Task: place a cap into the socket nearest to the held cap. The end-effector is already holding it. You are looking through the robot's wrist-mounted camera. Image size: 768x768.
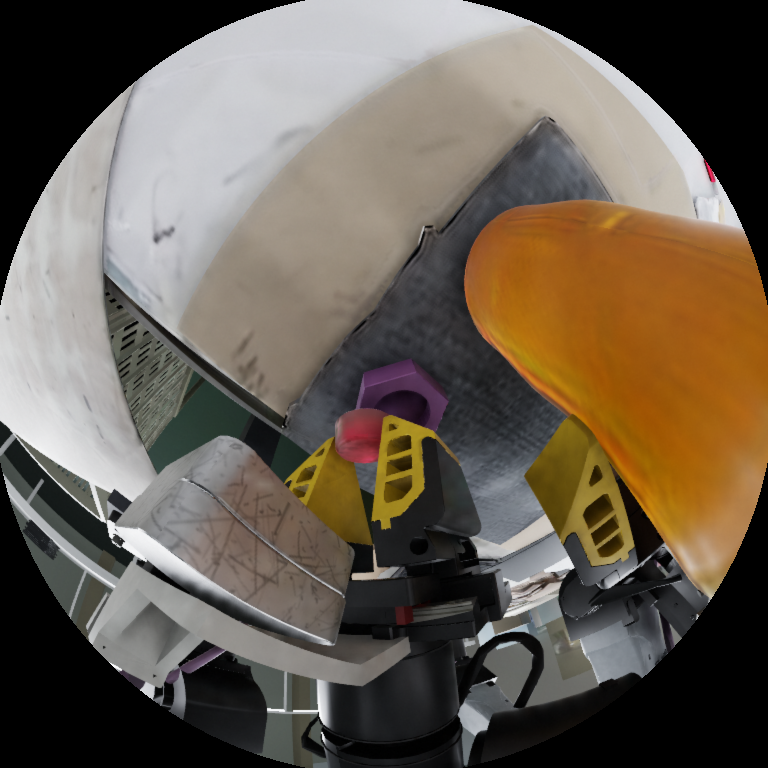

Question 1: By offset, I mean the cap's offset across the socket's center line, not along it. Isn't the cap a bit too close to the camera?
Yes
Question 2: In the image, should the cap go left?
No
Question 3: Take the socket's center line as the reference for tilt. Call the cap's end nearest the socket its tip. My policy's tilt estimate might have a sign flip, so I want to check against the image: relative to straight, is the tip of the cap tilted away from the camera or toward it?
The tip is tilted toward the camera.
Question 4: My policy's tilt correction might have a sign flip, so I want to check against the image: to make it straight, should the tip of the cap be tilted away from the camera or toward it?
The tip should be tilted away from the camera.
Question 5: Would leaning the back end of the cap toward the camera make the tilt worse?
No
